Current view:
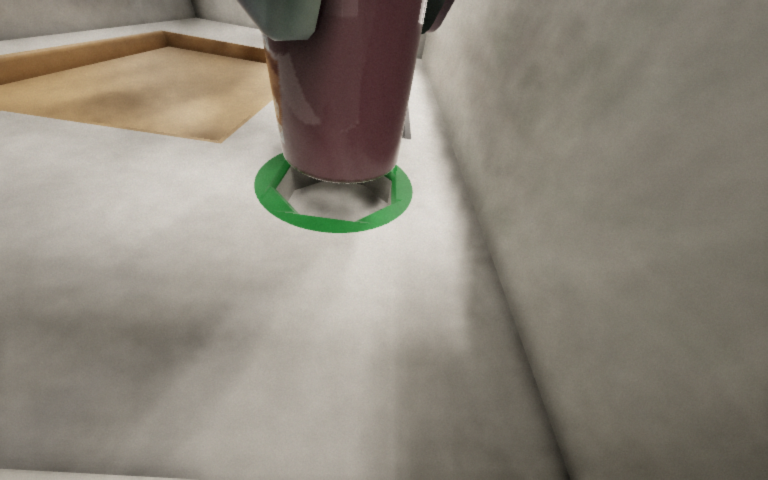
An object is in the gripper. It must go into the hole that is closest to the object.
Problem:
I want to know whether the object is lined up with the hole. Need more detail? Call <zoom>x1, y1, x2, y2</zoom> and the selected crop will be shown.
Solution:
<zoom>130, 0, 490, 360</zoom>
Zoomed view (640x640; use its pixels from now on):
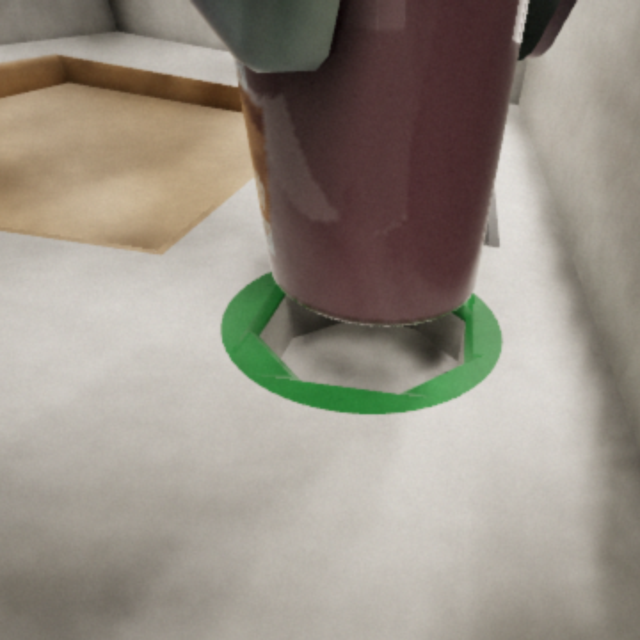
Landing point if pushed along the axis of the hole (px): (376, 314)
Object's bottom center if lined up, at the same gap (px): (370, 280)
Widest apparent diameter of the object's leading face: 202 px
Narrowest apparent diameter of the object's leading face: 96 px
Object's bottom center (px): (377, 275)
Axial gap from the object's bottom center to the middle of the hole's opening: 7 mm
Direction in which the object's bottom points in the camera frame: [-0.13, 0.69, 0.71]

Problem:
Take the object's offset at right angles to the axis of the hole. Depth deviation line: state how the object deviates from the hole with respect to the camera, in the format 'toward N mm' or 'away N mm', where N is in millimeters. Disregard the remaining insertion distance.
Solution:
away 2 mm

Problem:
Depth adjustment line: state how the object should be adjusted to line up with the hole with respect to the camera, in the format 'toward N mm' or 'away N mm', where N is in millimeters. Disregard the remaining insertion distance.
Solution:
toward 2 mm
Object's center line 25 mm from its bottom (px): (379, 68)
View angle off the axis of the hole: 57.4°
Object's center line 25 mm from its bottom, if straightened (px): (381, 68)
